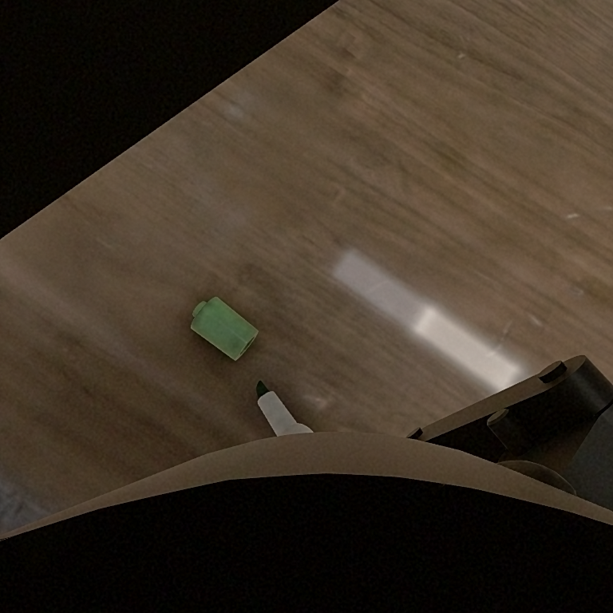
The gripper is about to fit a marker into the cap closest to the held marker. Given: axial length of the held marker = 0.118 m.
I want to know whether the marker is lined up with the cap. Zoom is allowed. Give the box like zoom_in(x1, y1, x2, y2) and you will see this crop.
zoom_in(180, 330, 320, 470)
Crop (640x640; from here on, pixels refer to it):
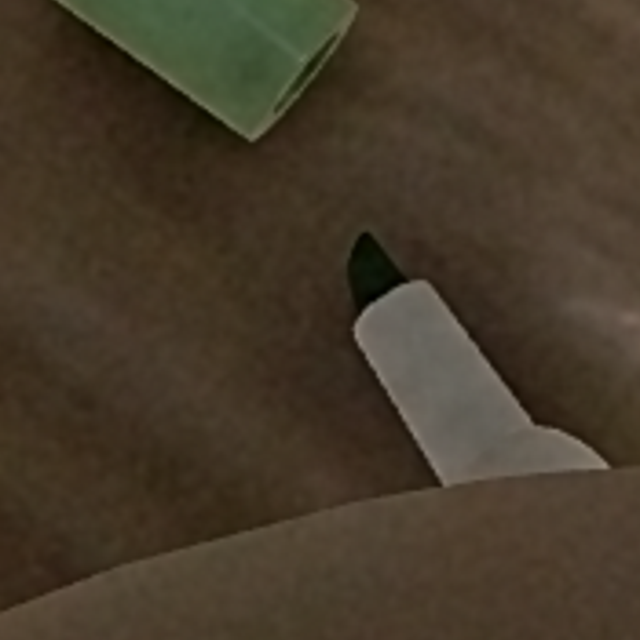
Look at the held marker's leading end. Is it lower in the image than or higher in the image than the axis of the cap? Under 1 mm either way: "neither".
lower
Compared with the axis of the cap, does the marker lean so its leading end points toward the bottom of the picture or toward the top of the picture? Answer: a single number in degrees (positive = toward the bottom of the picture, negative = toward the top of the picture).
-17
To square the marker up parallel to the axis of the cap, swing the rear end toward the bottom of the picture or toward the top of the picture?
up
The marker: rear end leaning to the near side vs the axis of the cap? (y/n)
yes
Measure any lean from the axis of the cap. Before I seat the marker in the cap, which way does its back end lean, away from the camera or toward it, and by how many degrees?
Toward the camera, by 17 degrees.
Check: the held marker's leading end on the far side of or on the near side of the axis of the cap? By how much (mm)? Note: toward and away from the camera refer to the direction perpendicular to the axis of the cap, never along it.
Can't tell exactly from this view: somewhere between 9 mm to the near side and 5 mm to the far side. A closer look or another angle would help.
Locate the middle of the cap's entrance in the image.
[305, 73]
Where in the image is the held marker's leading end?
[355, 240]
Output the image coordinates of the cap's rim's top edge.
[338, 32]
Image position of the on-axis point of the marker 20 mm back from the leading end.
[478, 423]
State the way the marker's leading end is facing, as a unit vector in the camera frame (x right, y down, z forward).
[-0.57, -0.73, 0.37]
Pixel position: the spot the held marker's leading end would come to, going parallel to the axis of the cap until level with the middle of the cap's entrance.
[242, 153]
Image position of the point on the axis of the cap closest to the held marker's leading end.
[418, 159]
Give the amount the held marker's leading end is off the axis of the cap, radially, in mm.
9 mm
